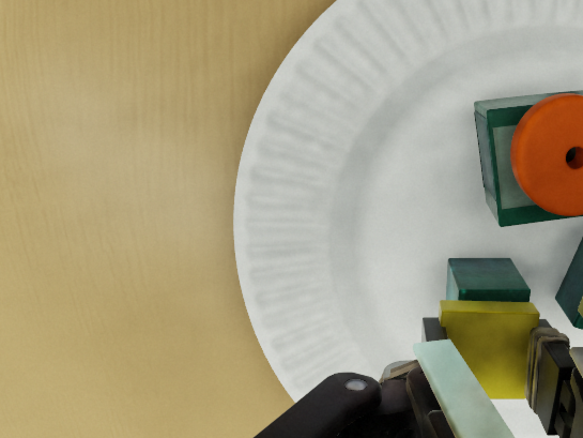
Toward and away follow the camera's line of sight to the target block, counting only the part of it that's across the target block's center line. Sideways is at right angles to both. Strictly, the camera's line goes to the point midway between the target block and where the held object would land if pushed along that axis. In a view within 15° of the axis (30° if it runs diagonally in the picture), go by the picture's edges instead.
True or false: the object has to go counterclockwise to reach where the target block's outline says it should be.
True.

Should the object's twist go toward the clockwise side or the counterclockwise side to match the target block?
counterclockwise

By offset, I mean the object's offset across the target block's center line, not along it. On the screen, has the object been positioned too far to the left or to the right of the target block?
It has been positioned too far to the left.

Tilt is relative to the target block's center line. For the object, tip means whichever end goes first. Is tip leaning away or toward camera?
away
